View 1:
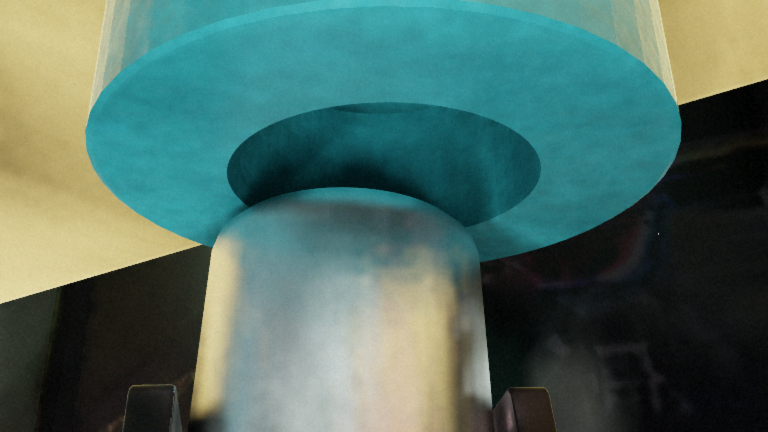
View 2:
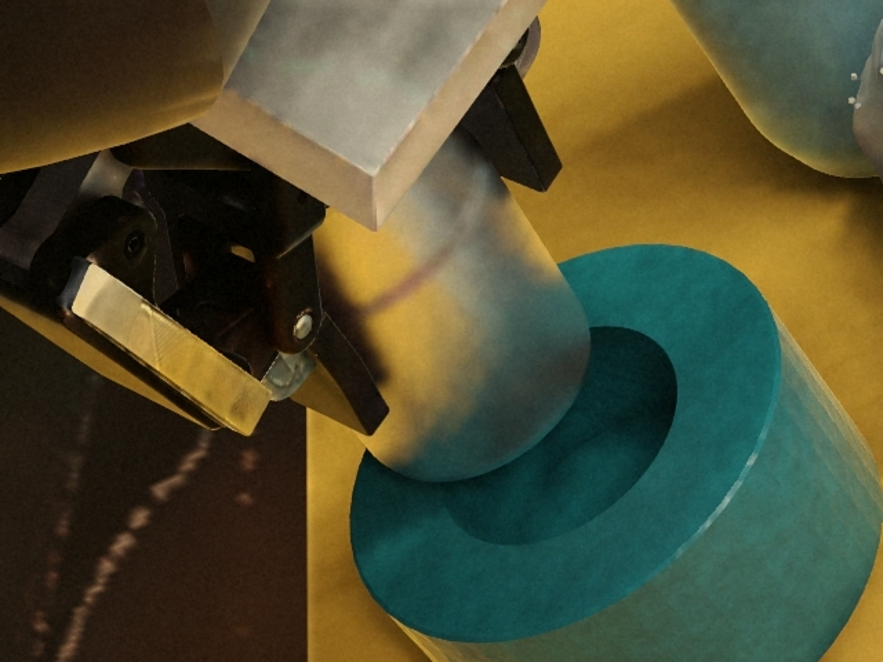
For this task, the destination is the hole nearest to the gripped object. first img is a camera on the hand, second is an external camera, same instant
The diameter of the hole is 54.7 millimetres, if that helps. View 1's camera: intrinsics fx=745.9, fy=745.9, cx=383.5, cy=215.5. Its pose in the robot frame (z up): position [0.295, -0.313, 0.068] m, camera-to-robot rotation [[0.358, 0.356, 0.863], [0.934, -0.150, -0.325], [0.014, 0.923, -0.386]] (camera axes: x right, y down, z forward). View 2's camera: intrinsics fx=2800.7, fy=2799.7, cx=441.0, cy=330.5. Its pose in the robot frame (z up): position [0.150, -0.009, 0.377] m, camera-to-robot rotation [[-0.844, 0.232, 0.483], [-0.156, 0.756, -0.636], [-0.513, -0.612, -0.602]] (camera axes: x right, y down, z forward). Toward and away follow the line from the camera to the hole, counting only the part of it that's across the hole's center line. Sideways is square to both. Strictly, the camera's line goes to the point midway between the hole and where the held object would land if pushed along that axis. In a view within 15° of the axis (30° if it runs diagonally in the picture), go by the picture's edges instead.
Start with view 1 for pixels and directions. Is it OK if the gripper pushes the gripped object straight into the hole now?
No. Tilt the gripped object's back end 5° away from the viewer, pivoting on its leading end. Move the gripped object 7 mm to the right and 23 mm toward the viewer. Then push it straight in.
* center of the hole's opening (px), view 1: (384, 183)
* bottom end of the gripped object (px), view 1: (346, 241)
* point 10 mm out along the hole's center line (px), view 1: (384, 236)
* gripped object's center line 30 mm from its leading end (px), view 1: (343, 387)
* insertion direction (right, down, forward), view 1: [-0.01, -0.92, 0.39]
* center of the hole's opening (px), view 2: (556, 433)
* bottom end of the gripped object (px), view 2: (483, 388)
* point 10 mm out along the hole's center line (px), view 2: (532, 403)
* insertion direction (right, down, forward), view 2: [0.51, 0.61, 0.60]
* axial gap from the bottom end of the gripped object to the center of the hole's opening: 2 mm
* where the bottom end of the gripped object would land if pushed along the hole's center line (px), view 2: (489, 395)
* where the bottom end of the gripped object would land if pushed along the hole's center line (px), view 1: (346, 231)
